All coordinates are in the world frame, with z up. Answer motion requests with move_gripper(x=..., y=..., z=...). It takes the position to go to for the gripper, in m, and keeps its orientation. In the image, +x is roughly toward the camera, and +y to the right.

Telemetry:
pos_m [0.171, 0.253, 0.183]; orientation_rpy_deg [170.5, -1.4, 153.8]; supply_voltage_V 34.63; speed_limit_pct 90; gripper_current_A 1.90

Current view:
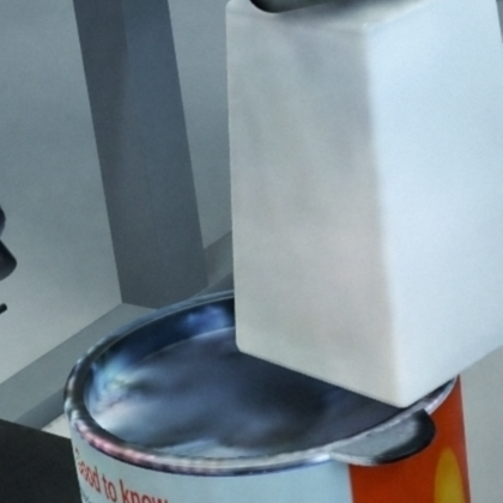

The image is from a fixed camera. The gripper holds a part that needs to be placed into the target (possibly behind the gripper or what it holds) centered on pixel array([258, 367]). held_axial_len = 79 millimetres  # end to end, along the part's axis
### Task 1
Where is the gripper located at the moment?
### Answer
[0.171, 0.253, 0.183]
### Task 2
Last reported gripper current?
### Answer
1.90 A
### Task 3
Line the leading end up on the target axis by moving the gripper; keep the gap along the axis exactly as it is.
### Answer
move_gripper(x=0.162, y=0.232, z=0.183)
